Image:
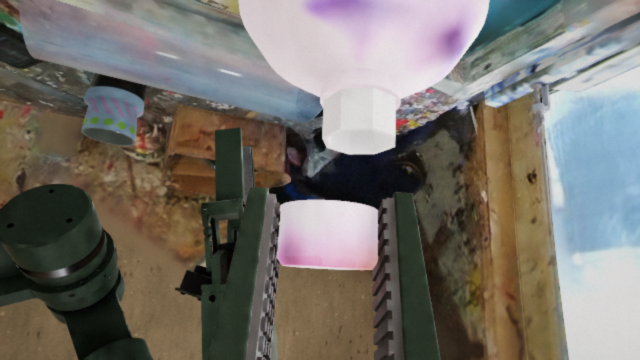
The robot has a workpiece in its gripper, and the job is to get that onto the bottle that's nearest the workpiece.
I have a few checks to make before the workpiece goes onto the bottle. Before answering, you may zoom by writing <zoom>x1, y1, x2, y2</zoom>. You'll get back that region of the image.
<zoom>170, 100, 430, 360</zoom>
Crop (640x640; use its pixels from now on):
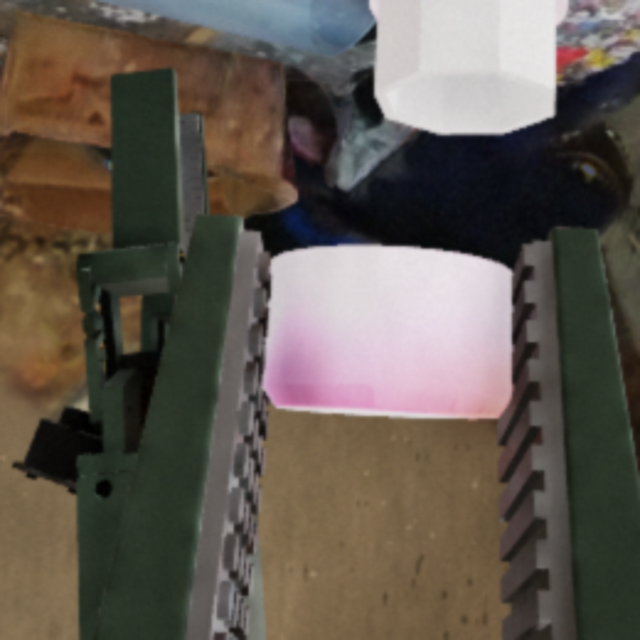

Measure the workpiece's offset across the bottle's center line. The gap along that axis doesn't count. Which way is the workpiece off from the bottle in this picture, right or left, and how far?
Left, 7.9 mm

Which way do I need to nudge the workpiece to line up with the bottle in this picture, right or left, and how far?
Right, 7.9 mm

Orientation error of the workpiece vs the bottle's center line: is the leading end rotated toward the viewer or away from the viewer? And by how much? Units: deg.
0°

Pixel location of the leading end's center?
(391, 270)

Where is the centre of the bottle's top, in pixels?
(465, 104)

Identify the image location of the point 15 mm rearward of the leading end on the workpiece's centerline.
(386, 404)

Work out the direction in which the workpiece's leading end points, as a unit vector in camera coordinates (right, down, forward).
[0.05, -0.96, 0.26]

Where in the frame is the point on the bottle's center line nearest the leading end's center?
(460, 274)
